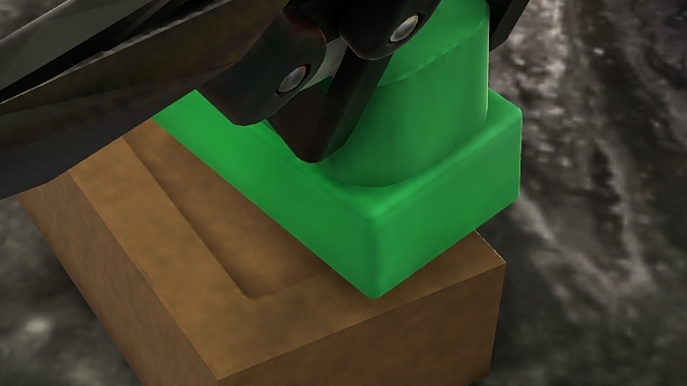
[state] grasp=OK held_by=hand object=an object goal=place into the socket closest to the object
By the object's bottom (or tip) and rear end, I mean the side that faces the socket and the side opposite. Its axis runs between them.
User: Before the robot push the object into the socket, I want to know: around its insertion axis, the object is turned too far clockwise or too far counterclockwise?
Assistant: Too far counterclockwise
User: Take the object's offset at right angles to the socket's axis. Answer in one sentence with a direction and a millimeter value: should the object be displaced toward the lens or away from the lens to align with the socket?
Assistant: It should be displaced 14.8 mm away from the lens.
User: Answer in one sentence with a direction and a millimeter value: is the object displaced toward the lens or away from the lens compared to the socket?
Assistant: It is displaced 14.8 mm toward the lens.
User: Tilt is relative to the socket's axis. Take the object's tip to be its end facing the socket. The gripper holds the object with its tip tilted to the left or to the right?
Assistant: The tip is tilted to the right.
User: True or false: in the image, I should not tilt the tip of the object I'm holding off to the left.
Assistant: False
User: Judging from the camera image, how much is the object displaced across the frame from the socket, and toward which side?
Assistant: 12.3 mm toward the right
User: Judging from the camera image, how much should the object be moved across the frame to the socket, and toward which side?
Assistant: 12.3 mm toward the left
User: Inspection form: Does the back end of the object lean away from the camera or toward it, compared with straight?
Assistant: The back end leans 4° toward the camera.
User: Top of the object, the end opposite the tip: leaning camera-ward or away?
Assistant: Camera-ward
